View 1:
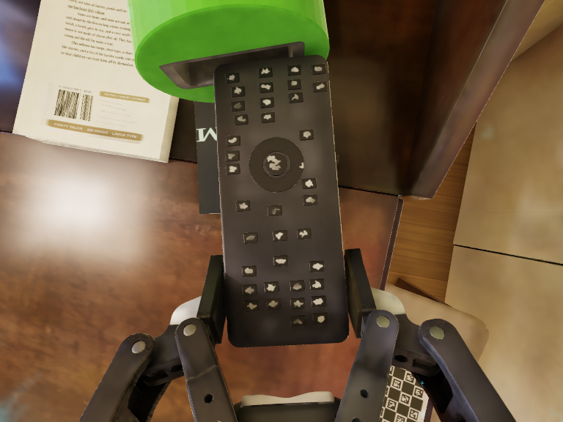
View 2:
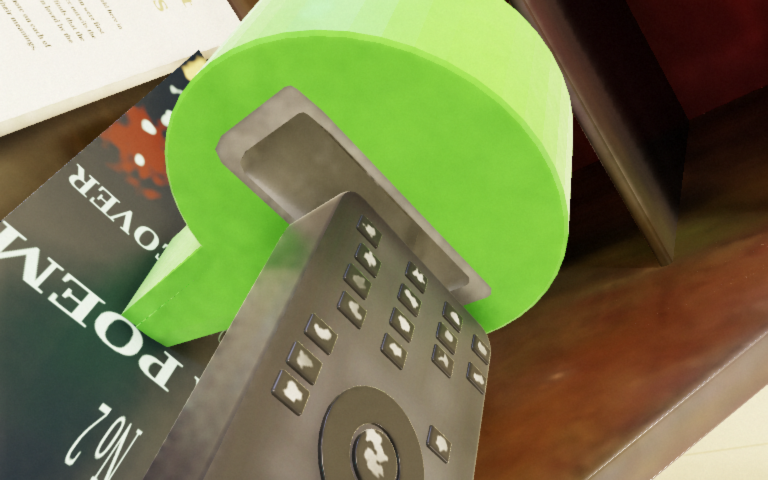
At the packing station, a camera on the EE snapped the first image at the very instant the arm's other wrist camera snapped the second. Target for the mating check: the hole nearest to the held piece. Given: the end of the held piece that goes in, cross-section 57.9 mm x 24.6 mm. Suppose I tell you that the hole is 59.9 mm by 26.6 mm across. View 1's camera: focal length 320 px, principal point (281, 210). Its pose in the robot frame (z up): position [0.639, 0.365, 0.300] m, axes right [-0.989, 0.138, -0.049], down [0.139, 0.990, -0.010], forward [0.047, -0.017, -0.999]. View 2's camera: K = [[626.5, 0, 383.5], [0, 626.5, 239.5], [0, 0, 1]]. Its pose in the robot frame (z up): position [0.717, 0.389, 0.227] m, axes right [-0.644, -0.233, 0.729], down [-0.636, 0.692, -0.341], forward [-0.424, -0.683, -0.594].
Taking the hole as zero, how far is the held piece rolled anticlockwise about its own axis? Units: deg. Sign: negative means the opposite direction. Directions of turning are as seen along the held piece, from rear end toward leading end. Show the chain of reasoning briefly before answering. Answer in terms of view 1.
Across its leading end, its midline runs from (221, 74) to (321, 64)
Matched to the hole, that would run from (221, 74) to (321, 64)
So it's rolled about 0°
Answer: 0
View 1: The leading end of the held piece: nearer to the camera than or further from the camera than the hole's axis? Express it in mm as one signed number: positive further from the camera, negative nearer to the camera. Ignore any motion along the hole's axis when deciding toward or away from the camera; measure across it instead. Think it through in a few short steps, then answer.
View 1: leading end at (271, 69), hole at (236, 68)
View 2: leading end at (393, 280), hole at (356, 223)
Let g be the gap along the axis, d the offset away from view 1's camera, and s the offset to the right in view 1
s ≈ 18.1 mm
In view 1 it looks 2.4 mm out along the axis: 0.9 g + 0.43 d - 0.02 s = 2.4
In view 2 it looks 13.8 mm across the axis (right is positive): -0.58 d + 0.81 s = 13.8
Solving: g = 2.4 mm, d = 1.5 mm
Answer: +1.5
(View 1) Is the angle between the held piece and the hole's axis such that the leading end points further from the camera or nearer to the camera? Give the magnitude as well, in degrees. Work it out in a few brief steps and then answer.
If it were straight, the held piece would be seen about 65° from end-on
It's seen about 62° from end-on
Its rear end leans 65 - 62 = 3° nearer to the camera, so its leading end points further from the camera
Answer: further, 3 degrees
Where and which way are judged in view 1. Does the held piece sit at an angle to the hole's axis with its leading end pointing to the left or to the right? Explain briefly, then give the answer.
Leading end at (271, 69)
50 mm back along its center line: (277, 161)
If it were straight, that would be at (284, 162)
The difference has a component of 6.7 px to the left
At about 1.9 px/mm, that's 6.7 / 1.9 = 3.5 mm
Its rear end leans asin(3.5 / 50) = 4° that way, so its leading end points to the right
Answer: right
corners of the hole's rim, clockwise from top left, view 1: (171, 65), (292, 45), (293, 70), (189, 87)
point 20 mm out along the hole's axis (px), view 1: (241, 105)
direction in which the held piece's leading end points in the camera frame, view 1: [-0.07, -0.99, 0.07]
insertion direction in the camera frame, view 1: [-0.14, -0.99, 0.02]
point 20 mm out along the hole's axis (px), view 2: (332, 285)
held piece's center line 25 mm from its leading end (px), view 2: (368, 355)
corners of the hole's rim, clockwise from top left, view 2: (231, 161), (305, 108), (474, 282), (395, 311)
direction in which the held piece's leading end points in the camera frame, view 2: [0.23, -0.63, 0.74]
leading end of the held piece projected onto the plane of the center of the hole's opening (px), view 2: (395, 273)
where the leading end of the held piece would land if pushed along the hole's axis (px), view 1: (270, 65)
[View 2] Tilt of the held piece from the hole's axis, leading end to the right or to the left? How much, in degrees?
right, 1 degree
